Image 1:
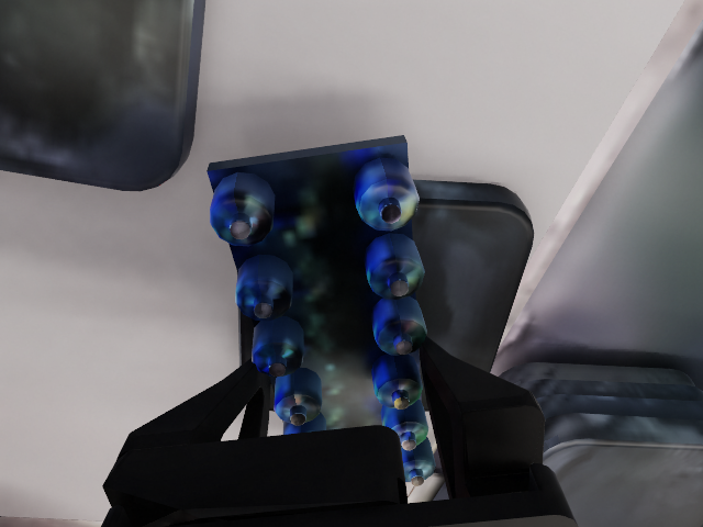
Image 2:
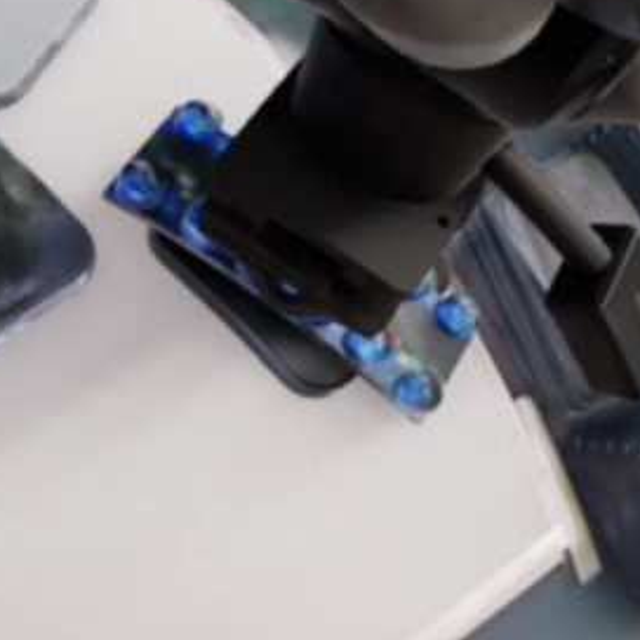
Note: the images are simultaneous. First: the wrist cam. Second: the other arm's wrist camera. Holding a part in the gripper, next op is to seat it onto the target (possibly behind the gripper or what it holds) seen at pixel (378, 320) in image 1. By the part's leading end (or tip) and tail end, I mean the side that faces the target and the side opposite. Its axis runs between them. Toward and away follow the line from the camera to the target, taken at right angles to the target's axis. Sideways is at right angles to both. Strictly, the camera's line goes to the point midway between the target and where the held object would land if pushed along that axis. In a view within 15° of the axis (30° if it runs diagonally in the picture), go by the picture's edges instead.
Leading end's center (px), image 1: (340, 339)
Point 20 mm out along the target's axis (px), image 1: (385, 353)
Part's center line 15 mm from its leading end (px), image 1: (343, 366)
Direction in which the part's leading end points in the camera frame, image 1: [-0.09, -0.58, 0.81]
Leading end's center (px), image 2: (303, 257)
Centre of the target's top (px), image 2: (314, 241)
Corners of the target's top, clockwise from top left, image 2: (135, 221), (297, 107), (463, 276), (323, 407)
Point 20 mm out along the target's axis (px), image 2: (330, 224)
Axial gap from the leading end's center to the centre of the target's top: 8.9 mm
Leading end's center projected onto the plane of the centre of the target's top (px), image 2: (296, 264)
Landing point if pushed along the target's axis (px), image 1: (338, 325)
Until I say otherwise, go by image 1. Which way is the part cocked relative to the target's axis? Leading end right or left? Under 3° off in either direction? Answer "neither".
neither
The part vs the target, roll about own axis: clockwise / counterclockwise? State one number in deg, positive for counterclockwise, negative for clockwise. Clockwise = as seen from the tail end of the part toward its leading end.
12
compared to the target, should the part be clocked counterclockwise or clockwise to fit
clockwise
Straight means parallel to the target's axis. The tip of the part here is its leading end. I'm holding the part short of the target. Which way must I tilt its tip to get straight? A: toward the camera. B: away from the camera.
B
